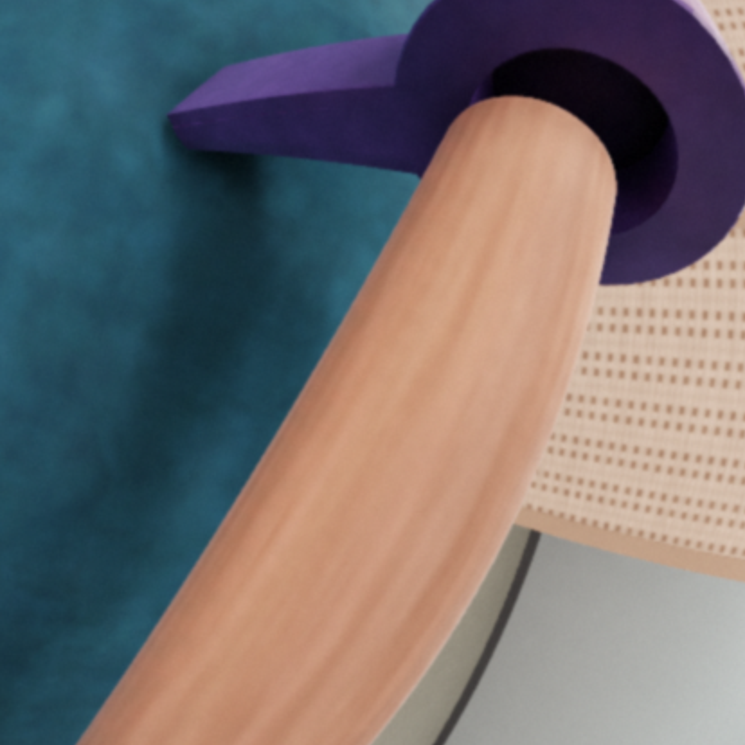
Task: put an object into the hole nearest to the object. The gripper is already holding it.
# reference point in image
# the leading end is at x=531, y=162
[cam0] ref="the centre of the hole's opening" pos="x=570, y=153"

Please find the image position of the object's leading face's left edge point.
x=452, y=138

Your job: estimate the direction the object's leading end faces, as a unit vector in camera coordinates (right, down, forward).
[0.51, -0.82, 0.26]

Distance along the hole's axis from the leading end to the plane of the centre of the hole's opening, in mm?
1.1 mm

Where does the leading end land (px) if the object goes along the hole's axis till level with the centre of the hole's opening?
x=533, y=158

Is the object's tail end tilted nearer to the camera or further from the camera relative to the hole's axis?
Further

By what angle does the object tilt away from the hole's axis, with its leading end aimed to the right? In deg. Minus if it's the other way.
0.8

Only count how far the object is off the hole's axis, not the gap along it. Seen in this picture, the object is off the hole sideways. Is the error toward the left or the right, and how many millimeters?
Toward the left, 4.9 mm

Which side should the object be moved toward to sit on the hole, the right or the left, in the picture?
right

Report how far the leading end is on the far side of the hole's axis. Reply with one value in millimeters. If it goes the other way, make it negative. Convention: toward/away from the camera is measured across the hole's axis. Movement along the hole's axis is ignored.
2.9

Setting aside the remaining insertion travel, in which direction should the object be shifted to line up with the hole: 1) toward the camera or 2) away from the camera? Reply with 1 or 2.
1

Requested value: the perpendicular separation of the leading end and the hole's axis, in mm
5.7 mm

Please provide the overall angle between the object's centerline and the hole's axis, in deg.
6.4 degrees
